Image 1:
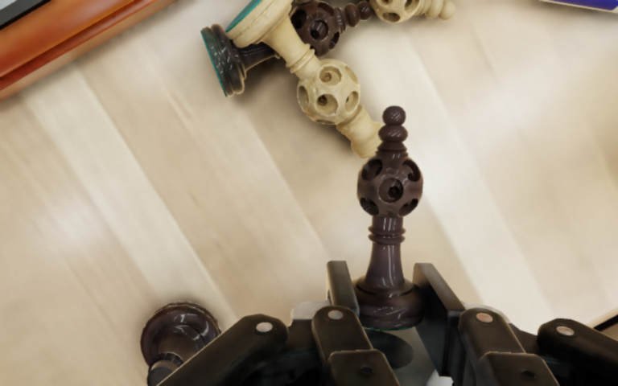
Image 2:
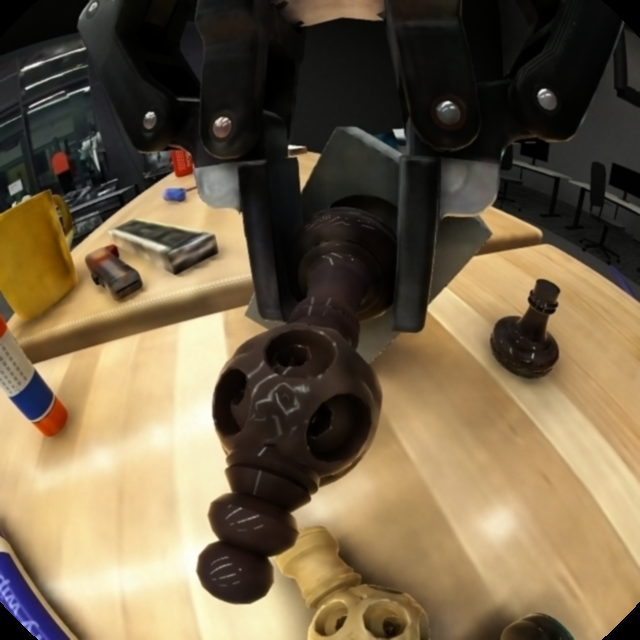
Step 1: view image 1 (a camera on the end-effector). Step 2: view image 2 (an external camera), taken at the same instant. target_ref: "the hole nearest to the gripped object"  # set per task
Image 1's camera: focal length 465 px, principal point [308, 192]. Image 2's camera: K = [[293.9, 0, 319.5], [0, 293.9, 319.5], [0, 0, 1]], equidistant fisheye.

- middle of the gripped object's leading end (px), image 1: [382, 312]
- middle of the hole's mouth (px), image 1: [370, 347]
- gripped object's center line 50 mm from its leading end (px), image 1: [388, 166]
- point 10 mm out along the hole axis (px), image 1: [373, 320]
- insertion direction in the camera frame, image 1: [-0.07, 0.99, 0.15]
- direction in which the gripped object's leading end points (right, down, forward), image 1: [-0.01, 0.99, 0.17]
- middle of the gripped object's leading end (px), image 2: [346, 260]
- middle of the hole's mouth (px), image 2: [364, 244]
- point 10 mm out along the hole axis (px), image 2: [359, 259]
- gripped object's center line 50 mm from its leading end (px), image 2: [287, 447]
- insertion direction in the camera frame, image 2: [0.26, -0.60, 0.76]
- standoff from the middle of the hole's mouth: 13 mm
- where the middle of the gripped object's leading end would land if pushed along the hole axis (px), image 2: [354, 241]
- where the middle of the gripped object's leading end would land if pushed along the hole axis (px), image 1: [379, 349]

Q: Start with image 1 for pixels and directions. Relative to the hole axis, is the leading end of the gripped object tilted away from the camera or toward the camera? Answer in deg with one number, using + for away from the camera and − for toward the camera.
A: 1

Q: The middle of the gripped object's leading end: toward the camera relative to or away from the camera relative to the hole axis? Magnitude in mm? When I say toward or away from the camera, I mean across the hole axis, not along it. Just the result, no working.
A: 0 mm
